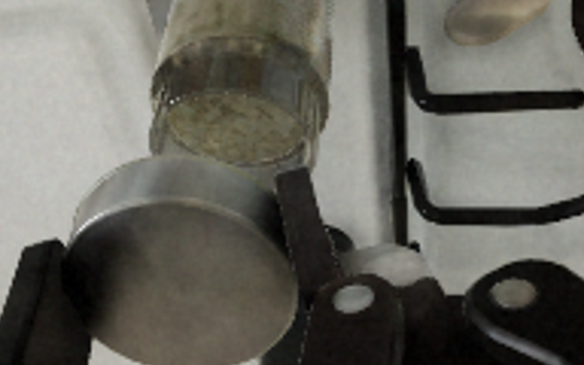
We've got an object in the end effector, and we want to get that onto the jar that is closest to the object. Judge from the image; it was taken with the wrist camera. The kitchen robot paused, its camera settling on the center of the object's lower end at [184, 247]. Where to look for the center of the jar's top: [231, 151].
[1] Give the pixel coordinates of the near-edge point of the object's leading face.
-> [198, 153]

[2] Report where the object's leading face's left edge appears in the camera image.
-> [72, 229]

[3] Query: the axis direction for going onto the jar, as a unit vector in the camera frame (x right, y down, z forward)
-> [0.16, -0.77, 0.62]

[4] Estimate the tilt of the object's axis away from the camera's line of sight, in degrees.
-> 41.2 deg

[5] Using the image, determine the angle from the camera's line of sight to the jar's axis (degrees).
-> 47.7 deg

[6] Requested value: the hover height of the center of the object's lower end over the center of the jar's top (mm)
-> 30.2 mm

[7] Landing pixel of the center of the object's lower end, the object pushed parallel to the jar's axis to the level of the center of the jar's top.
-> [204, 138]

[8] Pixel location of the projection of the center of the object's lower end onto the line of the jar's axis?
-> [215, 261]

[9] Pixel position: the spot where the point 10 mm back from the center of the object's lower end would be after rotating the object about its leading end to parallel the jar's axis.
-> [177, 289]

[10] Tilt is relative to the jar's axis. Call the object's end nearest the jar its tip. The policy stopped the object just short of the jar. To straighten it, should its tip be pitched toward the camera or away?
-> Its tip should be pitched toward the camera.

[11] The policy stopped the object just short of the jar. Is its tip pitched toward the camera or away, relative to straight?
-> Its tip is pitched away from the camera.

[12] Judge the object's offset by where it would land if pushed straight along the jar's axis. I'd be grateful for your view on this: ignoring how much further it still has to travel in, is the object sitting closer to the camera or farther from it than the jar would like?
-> closer

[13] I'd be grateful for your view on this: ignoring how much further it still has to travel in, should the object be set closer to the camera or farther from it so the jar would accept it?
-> farther

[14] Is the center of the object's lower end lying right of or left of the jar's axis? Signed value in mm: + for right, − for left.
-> -6.5

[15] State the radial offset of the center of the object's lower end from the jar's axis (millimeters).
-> 7.2 mm
